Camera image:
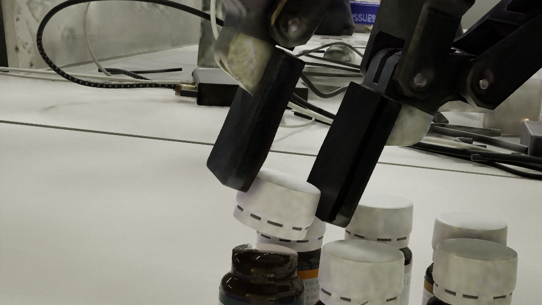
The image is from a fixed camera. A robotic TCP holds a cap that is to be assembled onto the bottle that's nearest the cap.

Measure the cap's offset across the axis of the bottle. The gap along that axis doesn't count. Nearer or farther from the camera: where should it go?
farther
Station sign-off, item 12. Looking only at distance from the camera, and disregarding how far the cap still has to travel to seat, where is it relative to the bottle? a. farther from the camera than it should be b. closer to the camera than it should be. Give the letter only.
b
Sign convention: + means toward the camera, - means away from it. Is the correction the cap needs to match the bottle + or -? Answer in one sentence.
The correction is -.
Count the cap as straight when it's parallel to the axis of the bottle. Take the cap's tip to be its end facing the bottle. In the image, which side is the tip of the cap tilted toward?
Left
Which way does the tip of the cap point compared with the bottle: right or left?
Left
